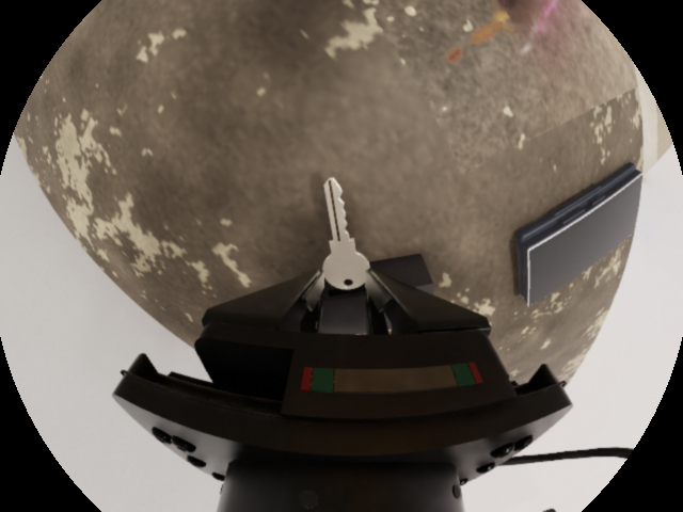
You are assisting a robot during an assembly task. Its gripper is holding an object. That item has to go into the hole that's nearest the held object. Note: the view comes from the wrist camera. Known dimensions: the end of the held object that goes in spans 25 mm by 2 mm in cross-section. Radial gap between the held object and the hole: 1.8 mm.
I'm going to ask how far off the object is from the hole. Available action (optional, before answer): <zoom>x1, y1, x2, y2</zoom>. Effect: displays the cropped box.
<zoom>270, 180, 460, 370</zoom>
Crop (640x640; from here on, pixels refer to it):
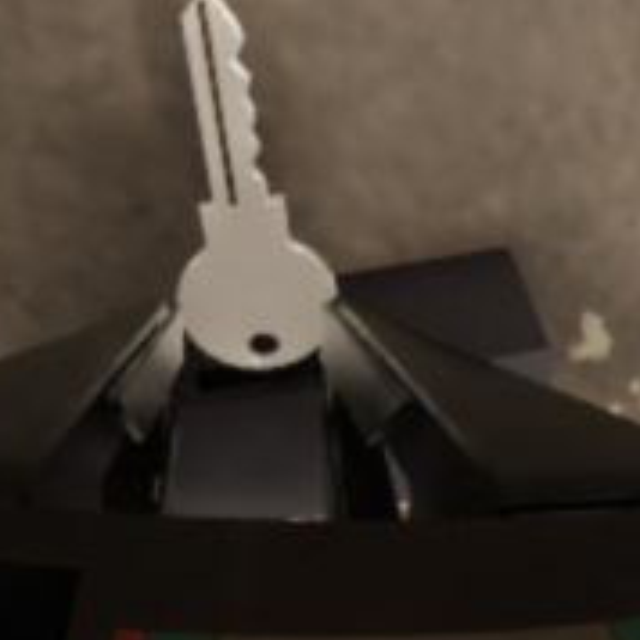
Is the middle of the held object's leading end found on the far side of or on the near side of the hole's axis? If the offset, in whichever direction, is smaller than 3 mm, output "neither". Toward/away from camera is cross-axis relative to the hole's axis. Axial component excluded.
near side
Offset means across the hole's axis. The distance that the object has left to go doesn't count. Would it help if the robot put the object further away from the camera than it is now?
Yes
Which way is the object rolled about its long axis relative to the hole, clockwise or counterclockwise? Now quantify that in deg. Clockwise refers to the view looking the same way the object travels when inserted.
clockwise, 0.9 deg
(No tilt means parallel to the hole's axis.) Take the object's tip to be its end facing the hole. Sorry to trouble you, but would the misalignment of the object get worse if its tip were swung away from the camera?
No
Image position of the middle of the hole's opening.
(270, 371)
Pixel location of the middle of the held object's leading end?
(268, 366)
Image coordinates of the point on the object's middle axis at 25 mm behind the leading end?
(245, 233)
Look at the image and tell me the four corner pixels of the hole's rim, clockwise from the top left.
(193, 371), (348, 348), (351, 370), (191, 393)
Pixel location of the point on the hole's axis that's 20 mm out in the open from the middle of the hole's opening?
(248, 284)
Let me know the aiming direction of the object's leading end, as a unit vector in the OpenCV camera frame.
[0.15, 0.86, 0.49]
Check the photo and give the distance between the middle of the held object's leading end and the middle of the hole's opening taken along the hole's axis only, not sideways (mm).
8 mm
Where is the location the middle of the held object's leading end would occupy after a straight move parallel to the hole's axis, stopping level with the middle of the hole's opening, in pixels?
(276, 400)
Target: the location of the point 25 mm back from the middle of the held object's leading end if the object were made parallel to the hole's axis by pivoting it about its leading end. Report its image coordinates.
(236, 244)
